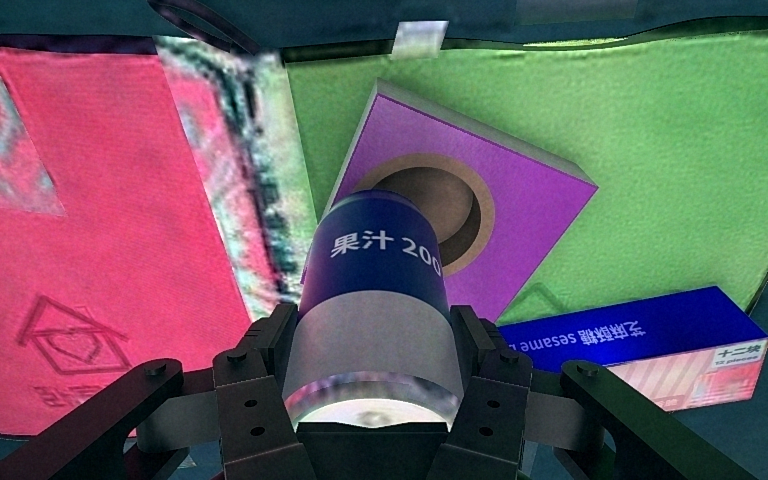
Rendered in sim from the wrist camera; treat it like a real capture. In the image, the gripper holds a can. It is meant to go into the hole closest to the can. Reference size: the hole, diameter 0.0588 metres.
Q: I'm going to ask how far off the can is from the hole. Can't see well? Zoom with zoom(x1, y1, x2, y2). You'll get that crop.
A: zoom(190, 130, 540, 480)
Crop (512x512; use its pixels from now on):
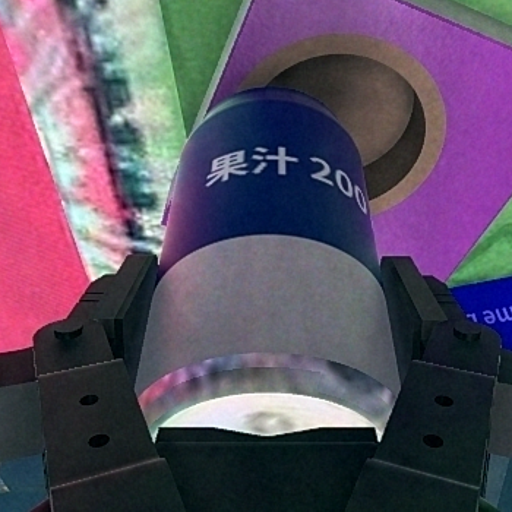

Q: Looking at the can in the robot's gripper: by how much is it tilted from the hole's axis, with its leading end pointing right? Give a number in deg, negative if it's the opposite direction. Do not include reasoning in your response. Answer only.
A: 0

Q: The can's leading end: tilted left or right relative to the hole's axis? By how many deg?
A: 0°

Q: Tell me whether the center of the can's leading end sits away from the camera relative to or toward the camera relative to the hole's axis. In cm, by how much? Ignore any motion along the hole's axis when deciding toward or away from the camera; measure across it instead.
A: 0.05 cm away

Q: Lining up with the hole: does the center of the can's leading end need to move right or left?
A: right

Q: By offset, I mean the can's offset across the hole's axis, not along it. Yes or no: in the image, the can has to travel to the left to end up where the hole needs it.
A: No

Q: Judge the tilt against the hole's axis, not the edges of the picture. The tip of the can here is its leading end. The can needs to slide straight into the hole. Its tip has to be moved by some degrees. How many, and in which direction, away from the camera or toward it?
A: 5 degrees, away from the camera.
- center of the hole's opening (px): (335, 137)
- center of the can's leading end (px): (270, 152)
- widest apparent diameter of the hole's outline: 180 px
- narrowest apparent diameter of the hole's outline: 153 px
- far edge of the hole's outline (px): (338, 208)
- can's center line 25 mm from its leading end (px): (270, 204)
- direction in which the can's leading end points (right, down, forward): [-0.01, -0.61, 0.79]
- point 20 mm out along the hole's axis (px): (340, 171)
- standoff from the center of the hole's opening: 0.58 cm
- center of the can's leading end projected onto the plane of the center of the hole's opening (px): (271, 142)
